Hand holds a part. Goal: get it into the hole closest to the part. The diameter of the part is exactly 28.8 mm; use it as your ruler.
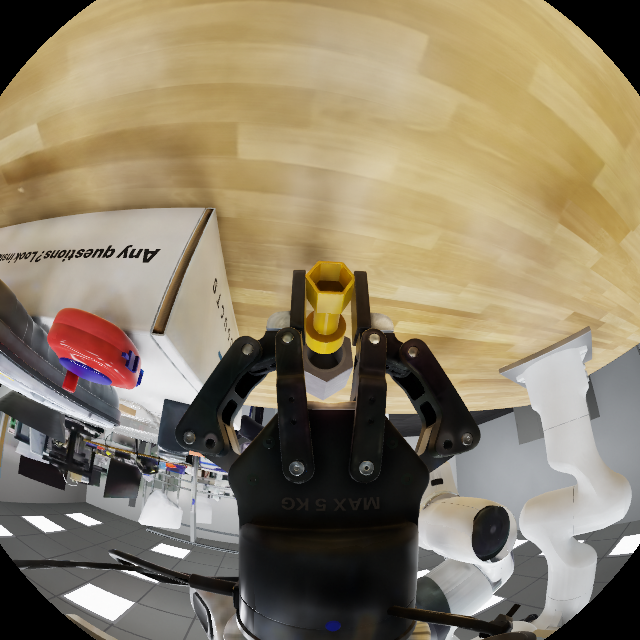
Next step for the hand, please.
Move the part 2.2 mm to the right. Then guide it straight in.
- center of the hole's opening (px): (325, 352)
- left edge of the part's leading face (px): (304, 334)
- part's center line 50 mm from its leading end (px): (329, 294)
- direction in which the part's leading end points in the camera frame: [-0.04, 0.56, 0.83]
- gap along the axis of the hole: 27.7 mm
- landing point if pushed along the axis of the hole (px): (322, 352)
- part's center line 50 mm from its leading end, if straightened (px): (329, 296)
